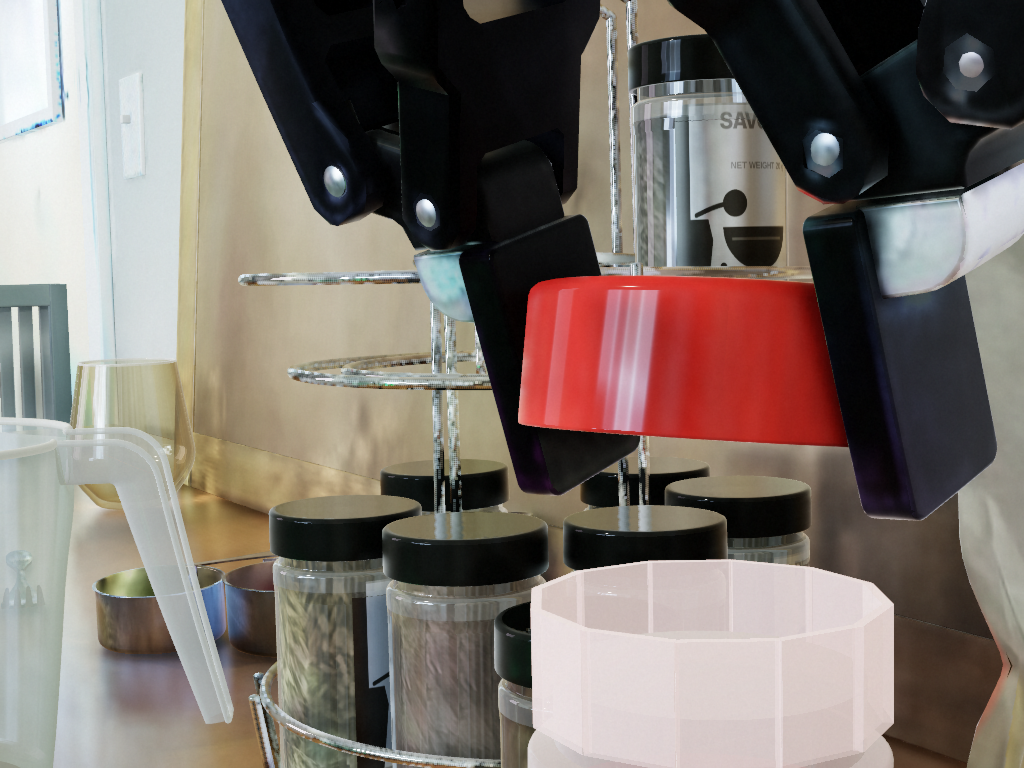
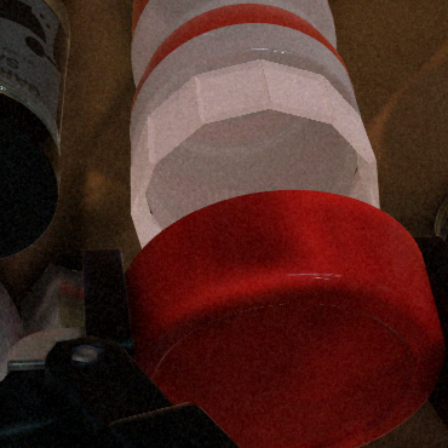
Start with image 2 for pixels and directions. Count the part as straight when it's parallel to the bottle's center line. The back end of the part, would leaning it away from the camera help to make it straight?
No
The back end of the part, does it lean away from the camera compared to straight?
Yes
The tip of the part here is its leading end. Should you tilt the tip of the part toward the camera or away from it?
away
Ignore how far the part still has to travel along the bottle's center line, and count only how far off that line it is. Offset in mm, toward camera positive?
-3.9 mm
